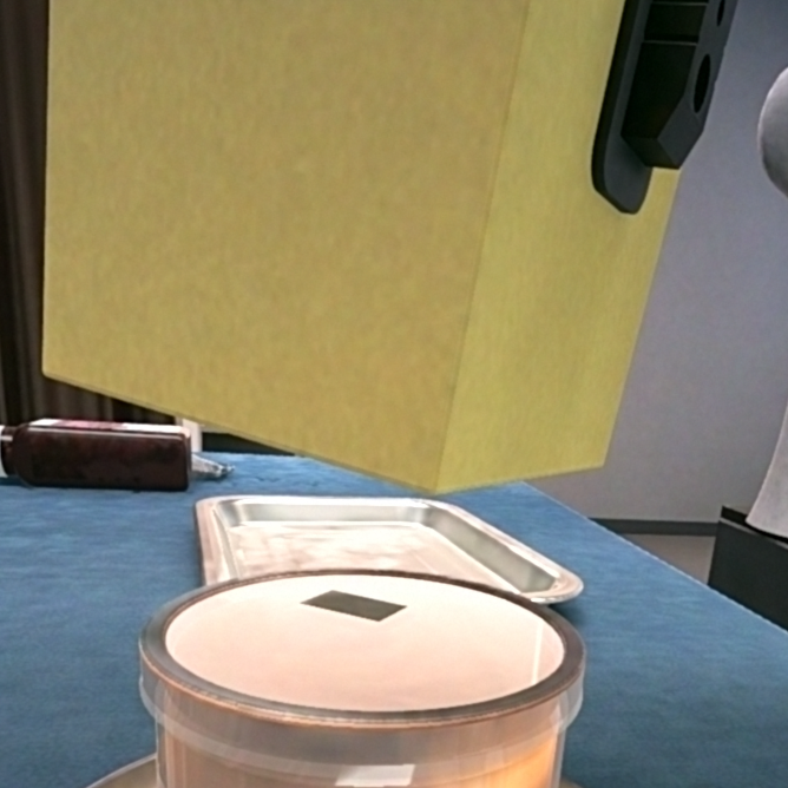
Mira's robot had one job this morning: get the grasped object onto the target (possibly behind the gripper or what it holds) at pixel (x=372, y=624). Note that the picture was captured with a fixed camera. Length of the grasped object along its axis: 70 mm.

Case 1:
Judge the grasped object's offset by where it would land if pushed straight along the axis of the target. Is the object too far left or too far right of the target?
left
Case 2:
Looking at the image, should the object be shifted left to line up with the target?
No
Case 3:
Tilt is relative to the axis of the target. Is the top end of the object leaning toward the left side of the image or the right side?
Right side
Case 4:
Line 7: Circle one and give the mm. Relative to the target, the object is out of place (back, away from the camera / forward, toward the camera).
Forward, toward the camera, 3.1 mm
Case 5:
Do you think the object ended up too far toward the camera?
Yes
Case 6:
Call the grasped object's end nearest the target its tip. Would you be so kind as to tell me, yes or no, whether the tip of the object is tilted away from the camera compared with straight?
Yes
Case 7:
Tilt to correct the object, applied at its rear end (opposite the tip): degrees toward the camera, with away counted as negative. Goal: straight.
-2°
